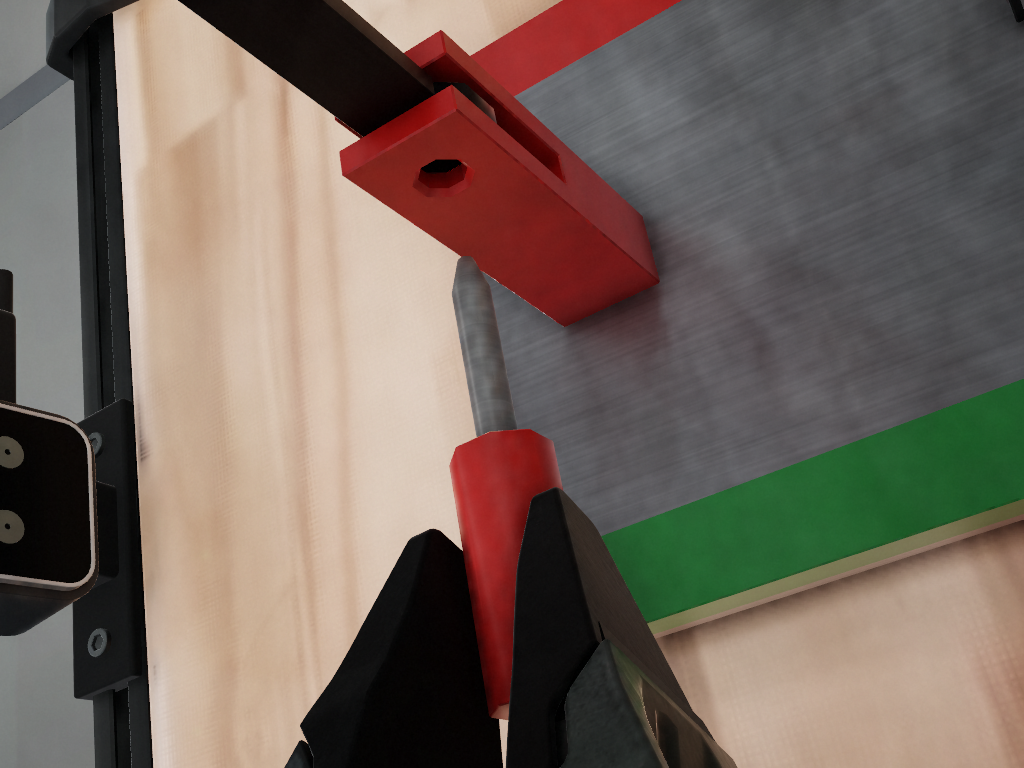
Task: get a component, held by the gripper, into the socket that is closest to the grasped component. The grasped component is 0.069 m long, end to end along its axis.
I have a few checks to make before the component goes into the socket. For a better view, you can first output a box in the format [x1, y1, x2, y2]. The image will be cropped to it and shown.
[270, 100, 590, 420]
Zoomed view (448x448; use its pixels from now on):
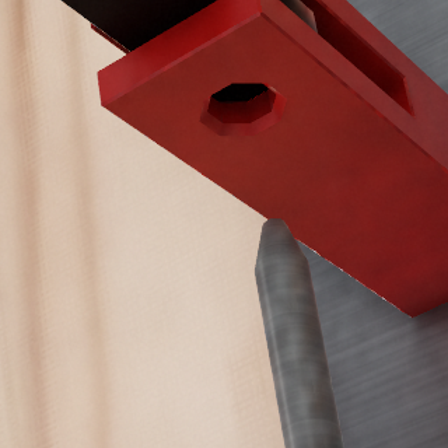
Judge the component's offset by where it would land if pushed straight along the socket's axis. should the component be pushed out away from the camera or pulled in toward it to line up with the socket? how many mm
pulled in toward the camera, 1.6 mm
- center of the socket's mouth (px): (243, 109)
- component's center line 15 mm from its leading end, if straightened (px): (294, 340)
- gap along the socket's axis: 14.6 mm
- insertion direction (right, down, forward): [-0.17, -0.88, 0.45]
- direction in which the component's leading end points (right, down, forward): [-0.17, -0.87, 0.46]
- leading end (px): (273, 222)
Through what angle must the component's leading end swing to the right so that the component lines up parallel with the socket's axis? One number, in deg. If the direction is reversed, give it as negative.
0
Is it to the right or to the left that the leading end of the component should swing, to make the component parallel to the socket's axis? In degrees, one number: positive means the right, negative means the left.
0
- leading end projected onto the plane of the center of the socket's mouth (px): (254, 116)
